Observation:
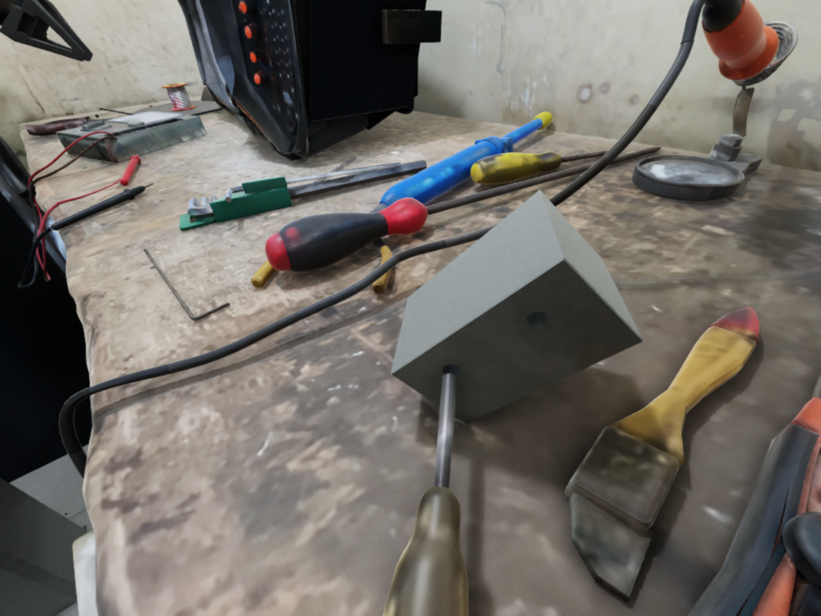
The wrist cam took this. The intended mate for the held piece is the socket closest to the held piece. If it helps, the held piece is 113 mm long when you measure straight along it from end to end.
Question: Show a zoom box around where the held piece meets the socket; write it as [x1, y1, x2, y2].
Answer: [370, 330, 490, 450]
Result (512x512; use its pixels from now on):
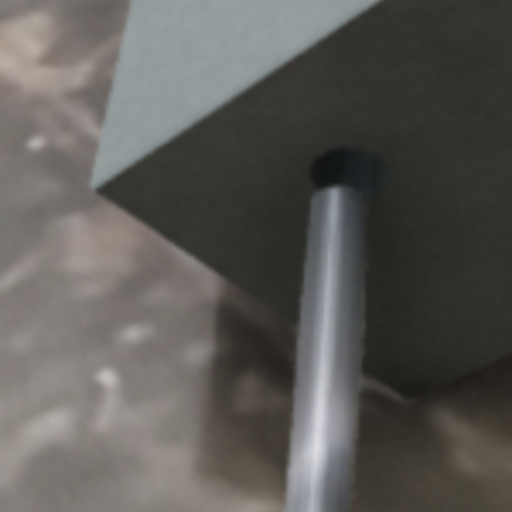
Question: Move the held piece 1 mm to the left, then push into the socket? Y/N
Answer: No. That move goes the wrong way. Swing the held piece's tail end 5° nearer to the camera, pivoting on its leading end. Move the held piece 1 mm to the right. Then push it straight in.
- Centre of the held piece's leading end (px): (339, 194)
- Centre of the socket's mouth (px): (349, 174)
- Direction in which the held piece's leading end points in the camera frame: [0.12, -0.70, 0.71]
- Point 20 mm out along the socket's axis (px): (336, 387)
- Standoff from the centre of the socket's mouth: 3 mm
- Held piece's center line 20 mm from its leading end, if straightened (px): (325, 415)
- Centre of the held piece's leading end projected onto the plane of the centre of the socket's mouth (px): (341, 168)
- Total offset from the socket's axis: 1 mm
